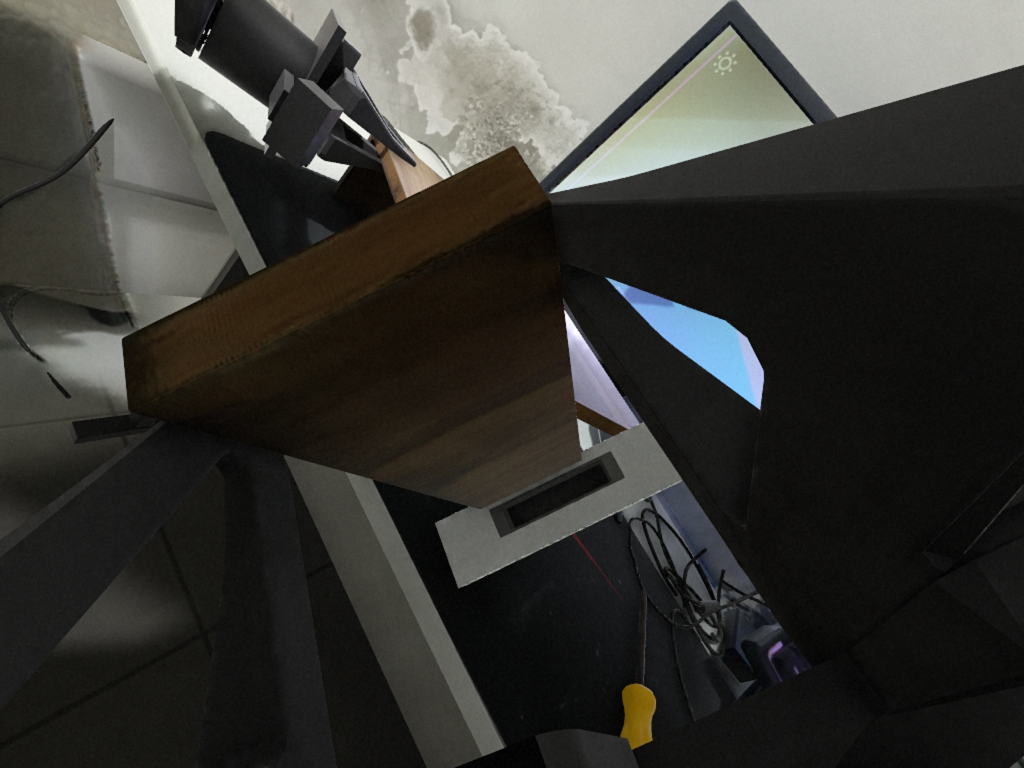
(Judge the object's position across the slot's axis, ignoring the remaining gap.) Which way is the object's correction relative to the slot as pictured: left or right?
Right
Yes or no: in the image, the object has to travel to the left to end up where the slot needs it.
No
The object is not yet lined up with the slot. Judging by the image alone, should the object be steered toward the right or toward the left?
Toward the right
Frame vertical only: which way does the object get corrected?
Toward the bottom
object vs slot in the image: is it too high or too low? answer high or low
high
